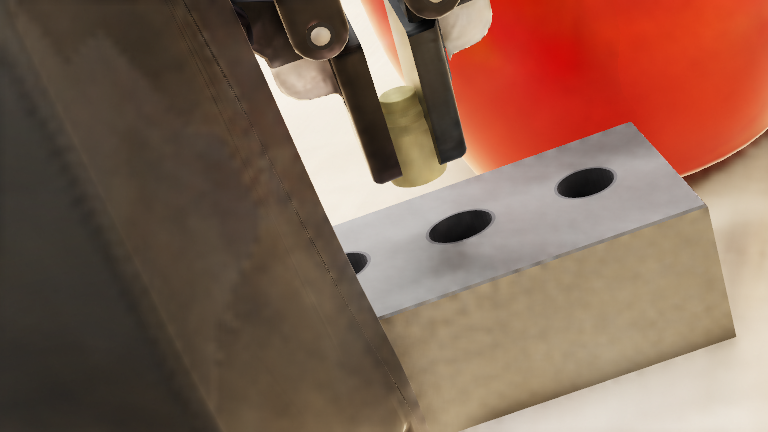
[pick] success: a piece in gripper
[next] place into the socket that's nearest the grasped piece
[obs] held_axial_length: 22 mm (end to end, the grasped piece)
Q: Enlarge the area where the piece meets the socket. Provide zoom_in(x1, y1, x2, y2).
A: zoom_in(340, 50, 560, 270)
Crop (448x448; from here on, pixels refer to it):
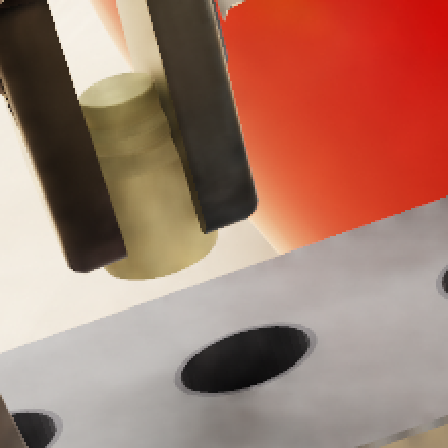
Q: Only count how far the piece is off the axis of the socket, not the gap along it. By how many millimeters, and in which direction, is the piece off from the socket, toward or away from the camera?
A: 7.5 mm away from the camera
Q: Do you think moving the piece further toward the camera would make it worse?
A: No
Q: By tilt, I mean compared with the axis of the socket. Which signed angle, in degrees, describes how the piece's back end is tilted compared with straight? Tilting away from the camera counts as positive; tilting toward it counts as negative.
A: -7°
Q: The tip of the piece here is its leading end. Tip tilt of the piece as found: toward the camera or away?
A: As found, the tip is tilted 7° away from the camera.
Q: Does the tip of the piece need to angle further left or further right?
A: Further right
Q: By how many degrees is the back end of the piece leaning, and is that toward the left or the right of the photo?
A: 3°, toward the right.
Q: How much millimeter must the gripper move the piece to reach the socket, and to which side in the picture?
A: 5.1 mm to the right
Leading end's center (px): (161, 253)
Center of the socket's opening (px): (245, 359)
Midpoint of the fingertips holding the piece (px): (144, 203)
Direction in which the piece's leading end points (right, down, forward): [0.25, 0.80, 0.54]
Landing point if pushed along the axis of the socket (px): (193, 345)
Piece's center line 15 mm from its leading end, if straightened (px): (121, 138)
